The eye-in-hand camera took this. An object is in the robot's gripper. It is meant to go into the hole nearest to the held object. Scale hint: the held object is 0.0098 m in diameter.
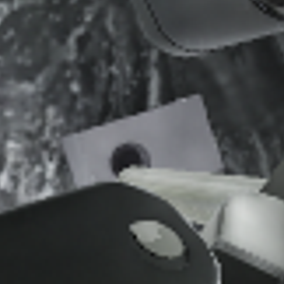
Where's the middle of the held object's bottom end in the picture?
[134, 185]
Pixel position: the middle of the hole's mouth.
[130, 162]
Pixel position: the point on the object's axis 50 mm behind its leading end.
[166, 191]
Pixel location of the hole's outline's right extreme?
[151, 162]
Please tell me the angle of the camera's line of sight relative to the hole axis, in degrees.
11°
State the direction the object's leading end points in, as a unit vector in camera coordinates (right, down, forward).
[-0.24, 0.04, 0.97]
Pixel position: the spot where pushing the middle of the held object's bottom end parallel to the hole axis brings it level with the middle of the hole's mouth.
[126, 185]
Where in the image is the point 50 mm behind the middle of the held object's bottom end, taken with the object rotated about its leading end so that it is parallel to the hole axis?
[176, 182]
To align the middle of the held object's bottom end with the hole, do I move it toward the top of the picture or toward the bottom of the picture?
Up
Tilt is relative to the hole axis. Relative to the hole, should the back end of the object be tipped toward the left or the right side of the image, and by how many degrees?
Toward the right side, 3 degrees
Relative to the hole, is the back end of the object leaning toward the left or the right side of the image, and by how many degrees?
Toward the left side, 3 degrees
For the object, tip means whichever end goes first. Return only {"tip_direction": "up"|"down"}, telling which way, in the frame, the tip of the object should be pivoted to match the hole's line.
{"tip_direction": "down"}
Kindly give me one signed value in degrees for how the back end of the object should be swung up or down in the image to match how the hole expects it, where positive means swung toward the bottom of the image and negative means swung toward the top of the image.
-2°
